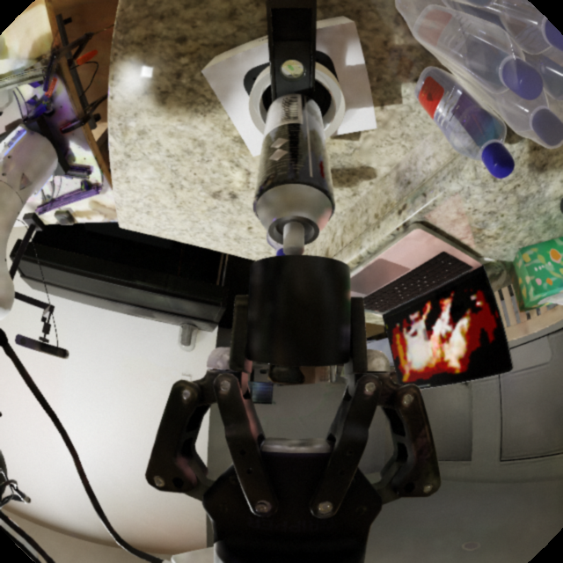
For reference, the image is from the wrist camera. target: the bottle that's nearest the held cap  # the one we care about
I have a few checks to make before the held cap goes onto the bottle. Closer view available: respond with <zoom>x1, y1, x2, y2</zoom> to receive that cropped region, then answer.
<zoom>250, 220, 390, 360</zoom>
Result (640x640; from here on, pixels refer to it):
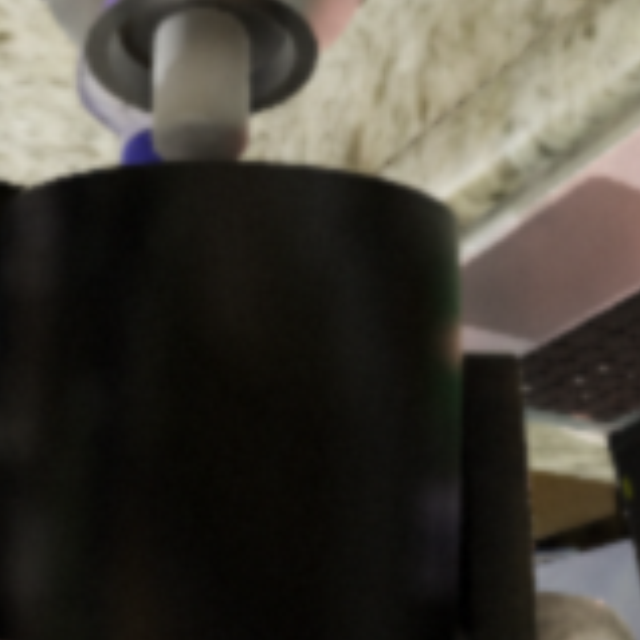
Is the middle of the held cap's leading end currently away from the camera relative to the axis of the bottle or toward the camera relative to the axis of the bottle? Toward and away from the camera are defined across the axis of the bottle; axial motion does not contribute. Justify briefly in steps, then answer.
Leading end at (230,227), bottle at (199,148)
Gap along the axis ≈ 13.0 mm
Pushed straight on, it lands at (231,131)
Its miss has a component of 17.4 px toward the camera
Scale that way ≈ 4.51 px/mm
Offset = 17.4 / 4.51 = 3.9 mm
So: toward
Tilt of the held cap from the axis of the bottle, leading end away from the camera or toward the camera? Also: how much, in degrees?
toward, 14°
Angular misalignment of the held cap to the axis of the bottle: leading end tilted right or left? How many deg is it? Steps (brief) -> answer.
Leading end at (230,227)
30 mm back along its center line: (223,494)
If it were straight, that would be at (228,483)
The difference has a component of 3.6 px left
At about 9.41 px/mm, that's 3.6 / 9.41 = 0.4 mm
Its rear end leans asin(0.4 / 30) = 1° that way, so its leading end points right
So: right, 1°
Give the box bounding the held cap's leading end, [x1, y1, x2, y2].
[3, 159, 459, 274]
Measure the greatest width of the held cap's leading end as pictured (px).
456 px
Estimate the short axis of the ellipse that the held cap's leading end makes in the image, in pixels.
115 px
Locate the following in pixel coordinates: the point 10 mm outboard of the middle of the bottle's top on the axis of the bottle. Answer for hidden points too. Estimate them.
(198,220)
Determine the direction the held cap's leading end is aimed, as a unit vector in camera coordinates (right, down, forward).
[0.04, -0.98, 0.20]
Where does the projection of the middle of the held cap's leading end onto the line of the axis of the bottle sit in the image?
(198,243)
